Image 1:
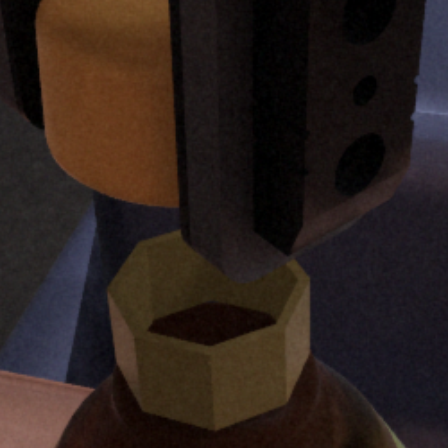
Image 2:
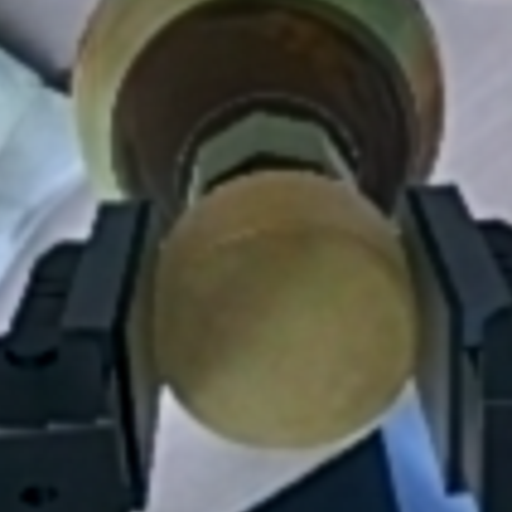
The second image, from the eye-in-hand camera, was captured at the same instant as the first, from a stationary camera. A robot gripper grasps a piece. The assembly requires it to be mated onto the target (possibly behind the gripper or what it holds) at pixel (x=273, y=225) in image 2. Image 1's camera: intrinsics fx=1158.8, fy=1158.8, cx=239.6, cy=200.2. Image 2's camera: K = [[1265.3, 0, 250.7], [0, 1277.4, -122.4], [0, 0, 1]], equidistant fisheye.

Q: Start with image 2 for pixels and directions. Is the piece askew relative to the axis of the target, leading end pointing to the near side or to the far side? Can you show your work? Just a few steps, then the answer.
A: If it were straight, the piece would be seen about 25° from end-on
It's seen about 28° from end-on
Its tail end leans 28 - 25 = 3° to the far side, so its leading end points to the near side
Answer: Near side
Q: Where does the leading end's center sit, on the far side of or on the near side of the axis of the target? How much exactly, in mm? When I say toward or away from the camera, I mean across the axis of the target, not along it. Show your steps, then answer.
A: Image 2: leading end at [281, 281], target at [273, 225]
Image 1: leading end at [183, 133], target at [208, 283]
Let g be the gap along the axis, d the offset away from image 2's camera, and s the offset to the right in image 2
s ≈ 0.3 mm
In image 2 it looks 7.1 mm out along the axis: 0.38 g + 0.93 d = 7.1
In image 1 it looks 17.1 mm out along the axis: 0.76 g + 0.41 d + 0.51 s = 17.1
Solving: g = 23.3 mm, d = -1.9 mm
Answer: 1.9 mm to the near side
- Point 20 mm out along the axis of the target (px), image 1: [200, 153]
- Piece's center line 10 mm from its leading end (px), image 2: [284, 321]
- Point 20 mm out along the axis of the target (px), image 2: [278, 284]
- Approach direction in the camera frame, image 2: [-0.02, -0.11, 0.99]
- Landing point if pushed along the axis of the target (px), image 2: [274, 212]
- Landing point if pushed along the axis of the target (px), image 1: [195, 289]
